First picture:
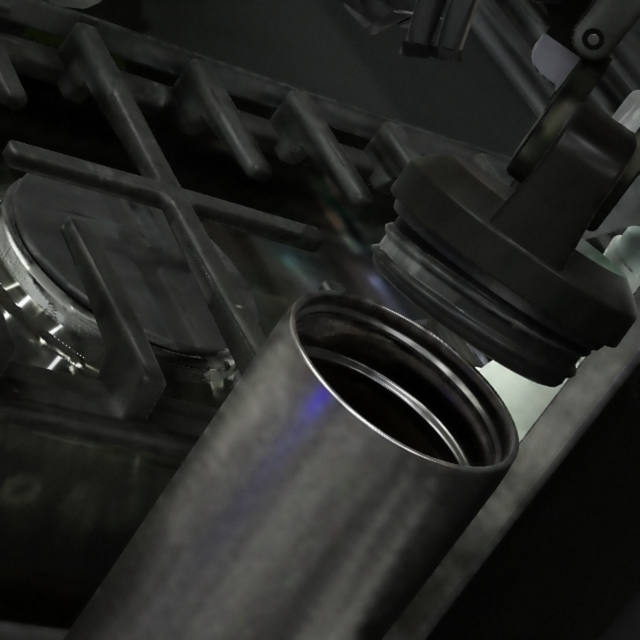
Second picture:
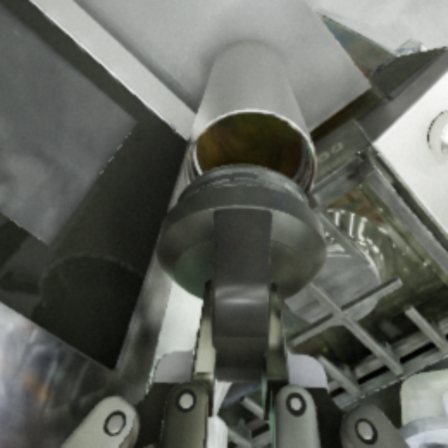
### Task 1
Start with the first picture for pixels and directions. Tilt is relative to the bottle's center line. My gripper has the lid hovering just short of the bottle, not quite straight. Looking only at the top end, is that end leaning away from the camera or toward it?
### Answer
Away from the camera.

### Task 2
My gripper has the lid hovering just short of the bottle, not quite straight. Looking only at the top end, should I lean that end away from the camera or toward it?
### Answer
Toward the camera.

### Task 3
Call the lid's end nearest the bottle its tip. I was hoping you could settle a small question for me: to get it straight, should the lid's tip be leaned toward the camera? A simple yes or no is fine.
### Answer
No

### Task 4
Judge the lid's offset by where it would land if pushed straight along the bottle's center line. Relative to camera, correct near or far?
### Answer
Near

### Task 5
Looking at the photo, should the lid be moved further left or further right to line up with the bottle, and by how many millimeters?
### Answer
Further left, 4 mm
